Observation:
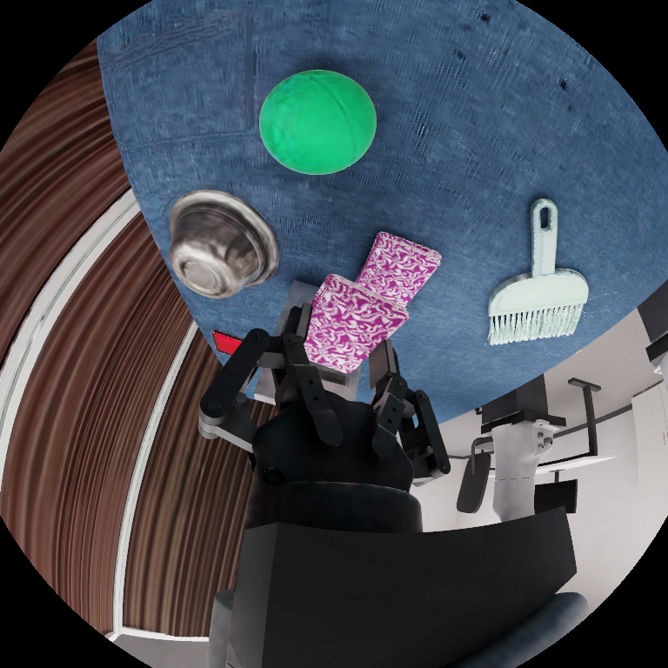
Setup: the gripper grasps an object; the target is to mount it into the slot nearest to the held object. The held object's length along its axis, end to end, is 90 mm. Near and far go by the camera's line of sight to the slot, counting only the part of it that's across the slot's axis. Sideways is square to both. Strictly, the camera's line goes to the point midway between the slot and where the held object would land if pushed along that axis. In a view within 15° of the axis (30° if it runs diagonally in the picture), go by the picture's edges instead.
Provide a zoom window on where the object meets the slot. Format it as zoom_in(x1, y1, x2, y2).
zoom_in(230, 250, 410, 430)
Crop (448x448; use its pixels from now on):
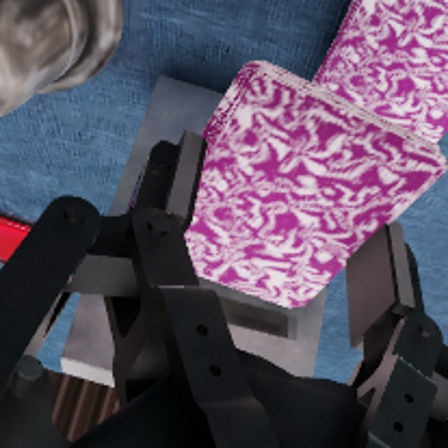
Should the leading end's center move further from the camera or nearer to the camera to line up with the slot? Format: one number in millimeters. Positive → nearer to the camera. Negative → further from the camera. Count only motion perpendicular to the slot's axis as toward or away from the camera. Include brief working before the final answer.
Leading end at (218, 277), slot at (206, 305)
Gap along the axis ≈ 15.9 mm
Pushed straight in, it lands at (209, 293)
Its miss has a component of 12.4 px further from the camera
Scale that way ≈ 2.51 px/mm
Offset = 12.4 / 2.51 = 4.9 mm
=> +4.9
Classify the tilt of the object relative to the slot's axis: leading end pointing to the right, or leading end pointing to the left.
Left
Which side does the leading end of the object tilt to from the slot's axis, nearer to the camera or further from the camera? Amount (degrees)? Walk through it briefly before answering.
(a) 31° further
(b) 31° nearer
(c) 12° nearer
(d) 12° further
Leading end at (218, 277)
50 mm back along its center line: (285, 196)
If it were straight, that would be at (252, 212)
The difference has a component of 31.8 px further from the camera
At about 2.96 px/mm, that's 31.8 / 2.96 = 10.7 mm
Its back end leans asin(10.7 / 50) = 12° that way, so its leading end points nearer to the camera
=> c
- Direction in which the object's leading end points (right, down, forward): [-0.44, 0.55, 0.71]
